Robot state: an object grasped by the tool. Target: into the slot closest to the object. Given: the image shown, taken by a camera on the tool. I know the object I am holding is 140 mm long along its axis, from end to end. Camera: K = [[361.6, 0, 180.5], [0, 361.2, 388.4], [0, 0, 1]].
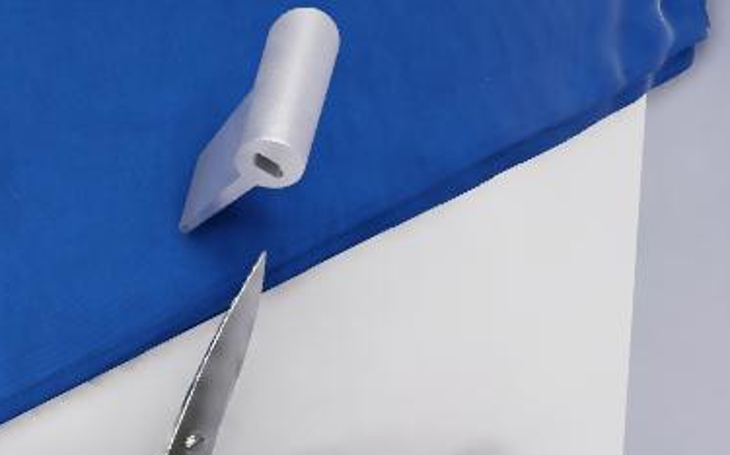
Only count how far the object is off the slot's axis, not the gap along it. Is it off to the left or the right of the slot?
right
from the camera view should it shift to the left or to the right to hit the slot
to the left
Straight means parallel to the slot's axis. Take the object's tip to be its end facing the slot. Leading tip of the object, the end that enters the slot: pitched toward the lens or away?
Toward the lens
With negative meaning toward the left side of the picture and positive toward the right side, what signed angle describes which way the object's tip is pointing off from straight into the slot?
+5°
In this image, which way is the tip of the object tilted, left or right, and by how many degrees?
Right, 5 degrees
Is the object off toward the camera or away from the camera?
toward the camera
